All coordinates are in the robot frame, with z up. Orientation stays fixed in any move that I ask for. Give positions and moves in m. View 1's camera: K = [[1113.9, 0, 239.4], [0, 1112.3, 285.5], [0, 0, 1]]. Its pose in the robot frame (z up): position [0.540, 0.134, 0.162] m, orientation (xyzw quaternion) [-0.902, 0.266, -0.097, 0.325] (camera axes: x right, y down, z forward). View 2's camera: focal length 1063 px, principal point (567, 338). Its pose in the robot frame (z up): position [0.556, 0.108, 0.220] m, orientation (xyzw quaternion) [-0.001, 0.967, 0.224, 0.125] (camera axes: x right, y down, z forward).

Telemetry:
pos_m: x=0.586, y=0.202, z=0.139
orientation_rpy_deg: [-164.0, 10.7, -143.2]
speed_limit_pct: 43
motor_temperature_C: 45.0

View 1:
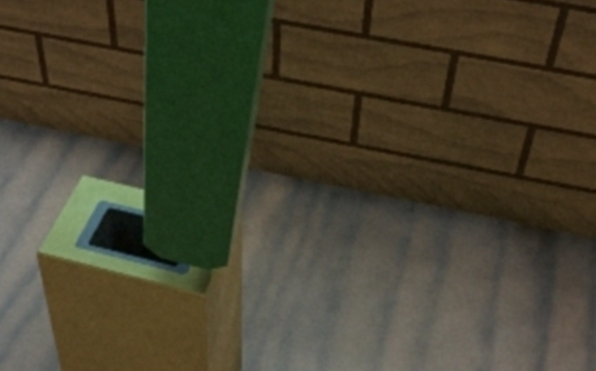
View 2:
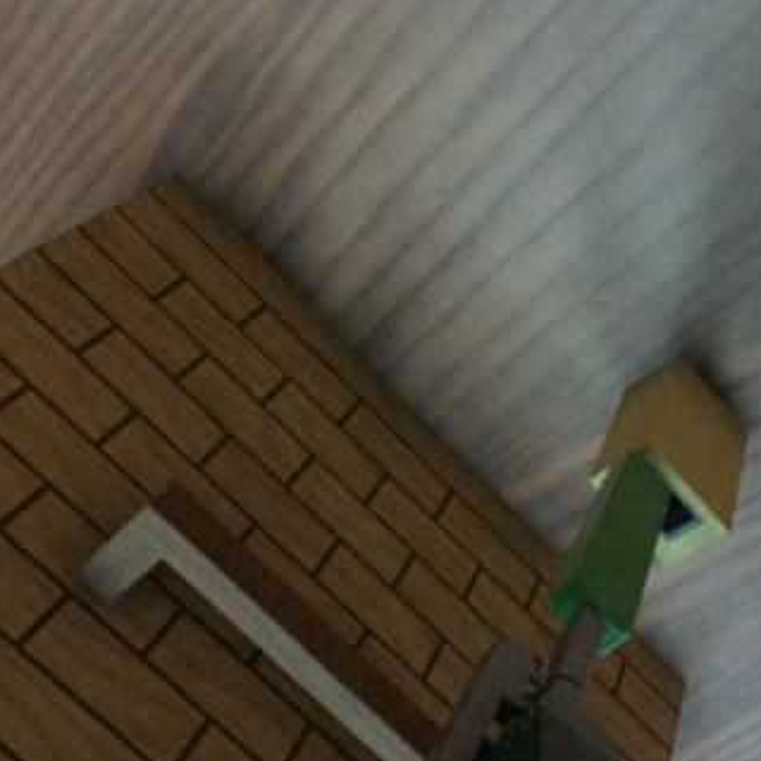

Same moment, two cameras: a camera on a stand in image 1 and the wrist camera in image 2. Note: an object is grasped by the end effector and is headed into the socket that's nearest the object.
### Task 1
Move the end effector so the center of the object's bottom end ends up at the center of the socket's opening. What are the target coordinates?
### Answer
x=0.583, y=0.212, z=0.134
